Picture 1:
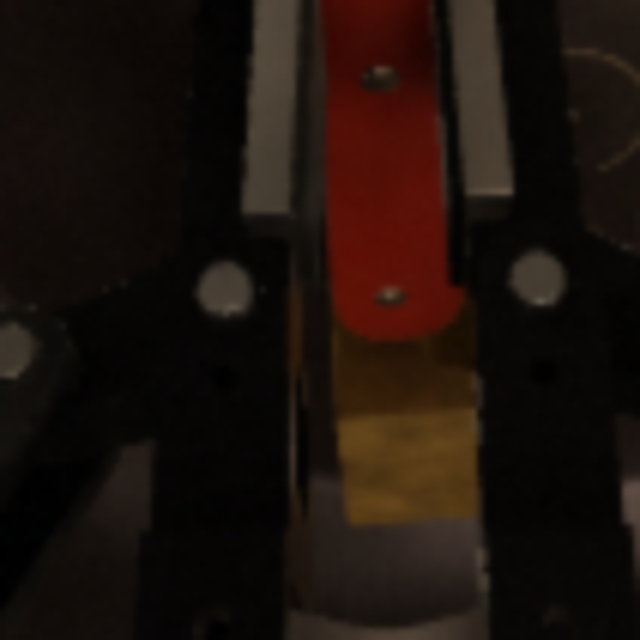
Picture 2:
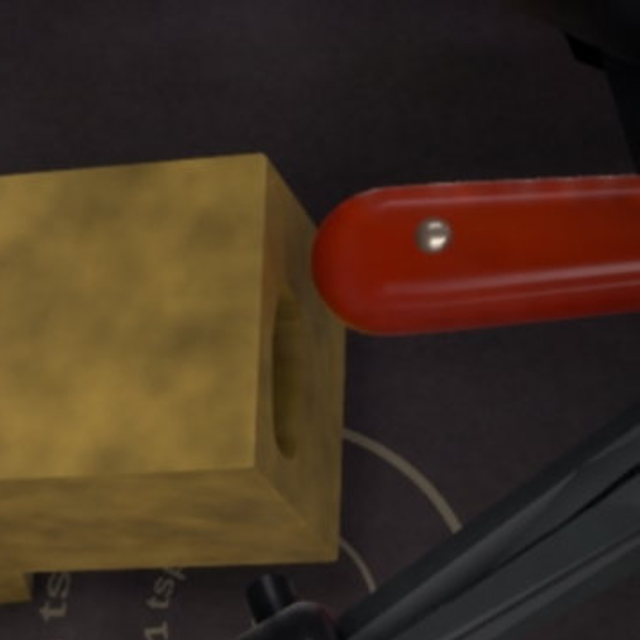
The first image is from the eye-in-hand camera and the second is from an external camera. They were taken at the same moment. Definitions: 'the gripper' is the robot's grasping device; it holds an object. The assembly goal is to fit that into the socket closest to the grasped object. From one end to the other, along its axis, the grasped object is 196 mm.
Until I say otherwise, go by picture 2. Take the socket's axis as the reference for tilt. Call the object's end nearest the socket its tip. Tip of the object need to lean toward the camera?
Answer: No
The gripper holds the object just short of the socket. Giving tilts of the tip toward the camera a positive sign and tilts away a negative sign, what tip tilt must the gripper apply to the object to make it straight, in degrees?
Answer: -2°
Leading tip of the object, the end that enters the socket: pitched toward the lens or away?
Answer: Toward the lens
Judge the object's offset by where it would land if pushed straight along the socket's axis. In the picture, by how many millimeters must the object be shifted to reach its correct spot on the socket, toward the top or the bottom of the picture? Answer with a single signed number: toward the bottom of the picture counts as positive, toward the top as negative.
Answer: +13.2 mm
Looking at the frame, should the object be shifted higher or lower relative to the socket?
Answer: Lower
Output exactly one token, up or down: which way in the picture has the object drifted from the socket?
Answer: up
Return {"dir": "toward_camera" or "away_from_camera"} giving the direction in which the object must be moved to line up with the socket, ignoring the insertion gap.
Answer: {"dir": "toward_camera"}
